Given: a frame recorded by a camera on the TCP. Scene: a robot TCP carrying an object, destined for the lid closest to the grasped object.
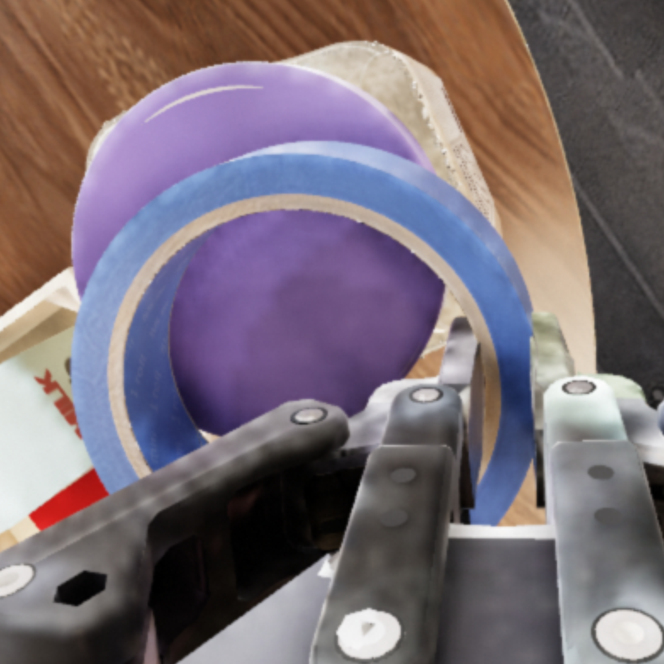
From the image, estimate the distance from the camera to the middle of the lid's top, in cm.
20.3 cm
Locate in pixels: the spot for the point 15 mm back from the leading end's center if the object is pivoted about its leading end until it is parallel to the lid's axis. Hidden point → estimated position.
(311,371)
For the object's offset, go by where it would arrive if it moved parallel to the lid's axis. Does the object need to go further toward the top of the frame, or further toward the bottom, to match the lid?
Further toward the top
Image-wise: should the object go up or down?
Up
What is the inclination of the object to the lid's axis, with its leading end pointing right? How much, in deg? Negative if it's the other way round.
+1
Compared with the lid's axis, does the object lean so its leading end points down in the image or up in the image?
up
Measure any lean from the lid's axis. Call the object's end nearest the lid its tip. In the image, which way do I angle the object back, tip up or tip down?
Tip down
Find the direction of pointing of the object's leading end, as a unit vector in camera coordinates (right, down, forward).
[0.09, -0.16, 0.98]
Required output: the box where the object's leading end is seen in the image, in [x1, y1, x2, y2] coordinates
[123, 140, 538, 544]
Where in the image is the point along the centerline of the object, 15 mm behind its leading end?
(310,375)
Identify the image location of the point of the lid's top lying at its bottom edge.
(259,445)
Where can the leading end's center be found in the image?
(326,351)
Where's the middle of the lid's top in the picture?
(255,257)
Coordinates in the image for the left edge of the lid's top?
(67,255)
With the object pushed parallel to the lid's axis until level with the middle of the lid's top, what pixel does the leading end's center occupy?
(332,342)
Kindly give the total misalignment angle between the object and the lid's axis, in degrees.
4°
